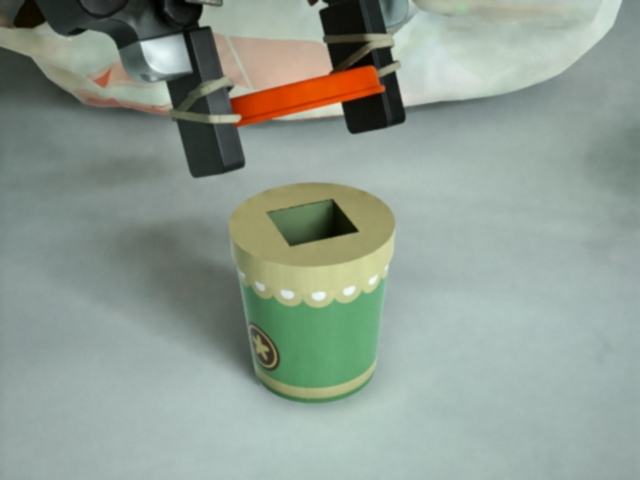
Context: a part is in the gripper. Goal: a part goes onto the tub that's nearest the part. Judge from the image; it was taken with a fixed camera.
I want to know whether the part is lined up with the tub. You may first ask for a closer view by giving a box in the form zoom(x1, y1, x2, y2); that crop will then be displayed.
zoom(120, 10, 460, 350)
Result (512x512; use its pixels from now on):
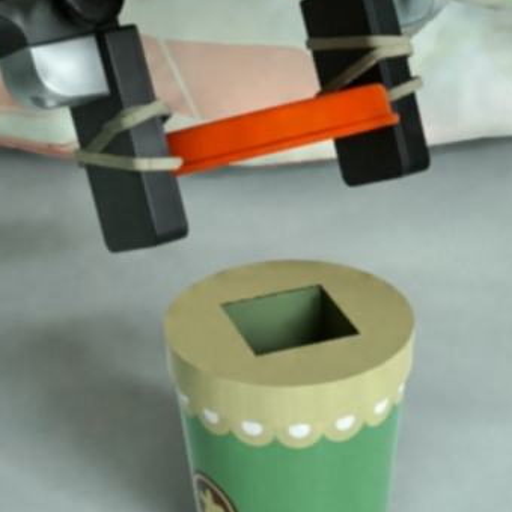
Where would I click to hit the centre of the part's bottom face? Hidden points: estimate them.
(262, 154)
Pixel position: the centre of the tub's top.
(289, 319)
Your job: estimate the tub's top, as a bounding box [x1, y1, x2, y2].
[164, 260, 412, 385]
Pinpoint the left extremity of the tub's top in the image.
(163, 322)
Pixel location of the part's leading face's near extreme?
(247, 159)
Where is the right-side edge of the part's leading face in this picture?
(399, 121)
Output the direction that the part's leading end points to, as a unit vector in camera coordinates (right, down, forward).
[0.23, 0.96, 0.13]
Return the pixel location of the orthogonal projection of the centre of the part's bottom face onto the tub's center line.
(286, 187)
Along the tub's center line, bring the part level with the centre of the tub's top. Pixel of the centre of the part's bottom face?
(266, 282)
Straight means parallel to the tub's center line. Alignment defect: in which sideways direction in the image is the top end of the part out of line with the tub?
Left
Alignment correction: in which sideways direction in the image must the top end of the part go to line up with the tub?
Right
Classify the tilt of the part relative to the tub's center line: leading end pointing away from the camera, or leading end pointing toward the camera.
toward
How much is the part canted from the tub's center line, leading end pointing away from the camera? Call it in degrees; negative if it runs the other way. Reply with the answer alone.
-24
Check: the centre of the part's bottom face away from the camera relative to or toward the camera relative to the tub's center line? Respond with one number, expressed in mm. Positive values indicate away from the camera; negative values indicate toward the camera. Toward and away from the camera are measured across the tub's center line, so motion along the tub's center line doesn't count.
14.1
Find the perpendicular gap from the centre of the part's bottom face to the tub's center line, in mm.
14.7 mm
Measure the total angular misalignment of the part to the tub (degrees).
27°
